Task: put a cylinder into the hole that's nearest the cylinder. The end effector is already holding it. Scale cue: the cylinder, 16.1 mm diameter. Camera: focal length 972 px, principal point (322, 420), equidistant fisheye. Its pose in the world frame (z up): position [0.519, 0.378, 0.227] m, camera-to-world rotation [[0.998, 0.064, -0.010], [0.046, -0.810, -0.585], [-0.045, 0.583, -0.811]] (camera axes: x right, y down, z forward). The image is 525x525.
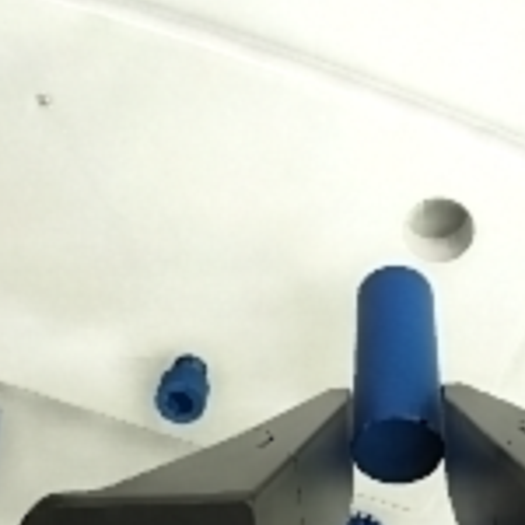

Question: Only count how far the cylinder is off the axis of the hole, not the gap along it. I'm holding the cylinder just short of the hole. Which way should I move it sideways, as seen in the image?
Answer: Right.
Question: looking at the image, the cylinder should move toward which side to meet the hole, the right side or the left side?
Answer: the right side
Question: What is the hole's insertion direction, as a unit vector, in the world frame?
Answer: [0.00, 0.00, -1.00]
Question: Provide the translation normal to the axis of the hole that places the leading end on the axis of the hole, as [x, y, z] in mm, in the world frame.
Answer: [10.2, 3.9, 0.0]
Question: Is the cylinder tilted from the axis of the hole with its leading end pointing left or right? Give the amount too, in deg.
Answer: right, 0.9°
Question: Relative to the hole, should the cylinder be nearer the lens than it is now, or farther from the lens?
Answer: Nearer
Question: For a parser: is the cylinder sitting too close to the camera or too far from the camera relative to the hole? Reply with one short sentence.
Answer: It is too far from the camera.
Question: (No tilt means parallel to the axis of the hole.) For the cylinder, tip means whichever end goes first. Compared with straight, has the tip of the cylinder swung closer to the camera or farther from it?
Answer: closer
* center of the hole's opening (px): (438, 231)
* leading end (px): (395, 296)
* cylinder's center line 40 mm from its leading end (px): (397, 417)
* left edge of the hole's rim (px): (402, 234)
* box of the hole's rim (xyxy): [401, 198, 474, 263]
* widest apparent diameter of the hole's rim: 72 px
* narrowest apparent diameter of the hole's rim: 65 px
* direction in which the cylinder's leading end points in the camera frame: [0.05, -0.64, 0.77]
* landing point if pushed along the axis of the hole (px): (393, 243)
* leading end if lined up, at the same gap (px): (445, 283)
